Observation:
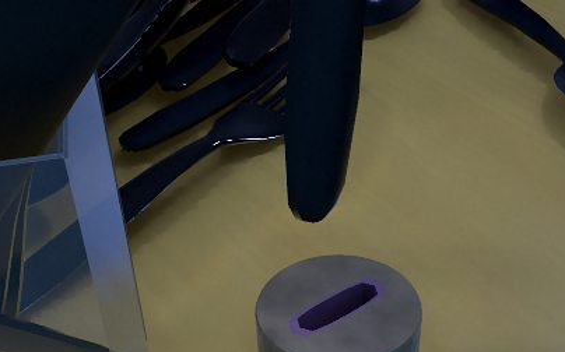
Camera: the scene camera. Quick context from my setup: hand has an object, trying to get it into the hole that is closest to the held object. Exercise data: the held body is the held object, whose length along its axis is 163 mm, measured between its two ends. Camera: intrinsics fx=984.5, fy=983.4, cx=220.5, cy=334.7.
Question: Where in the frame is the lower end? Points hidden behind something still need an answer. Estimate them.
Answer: [315, 216]
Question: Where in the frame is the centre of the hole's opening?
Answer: [337, 306]
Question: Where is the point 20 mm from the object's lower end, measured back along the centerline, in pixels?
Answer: [320, 110]
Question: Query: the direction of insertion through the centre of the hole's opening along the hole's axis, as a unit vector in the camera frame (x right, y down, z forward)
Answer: [0.08, 0.72, 0.69]
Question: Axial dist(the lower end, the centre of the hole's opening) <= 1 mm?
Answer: no
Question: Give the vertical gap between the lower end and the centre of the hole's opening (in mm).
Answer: 16
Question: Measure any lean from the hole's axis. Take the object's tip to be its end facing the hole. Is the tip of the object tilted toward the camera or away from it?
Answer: away
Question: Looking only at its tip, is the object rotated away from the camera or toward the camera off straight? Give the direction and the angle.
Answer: Away from the camera, 4°
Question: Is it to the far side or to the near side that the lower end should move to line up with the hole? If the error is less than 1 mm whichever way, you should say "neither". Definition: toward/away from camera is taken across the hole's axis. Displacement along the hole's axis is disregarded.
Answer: near side
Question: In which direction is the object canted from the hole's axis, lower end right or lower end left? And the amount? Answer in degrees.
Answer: 2° left
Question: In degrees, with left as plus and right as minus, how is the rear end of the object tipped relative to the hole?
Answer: -2°
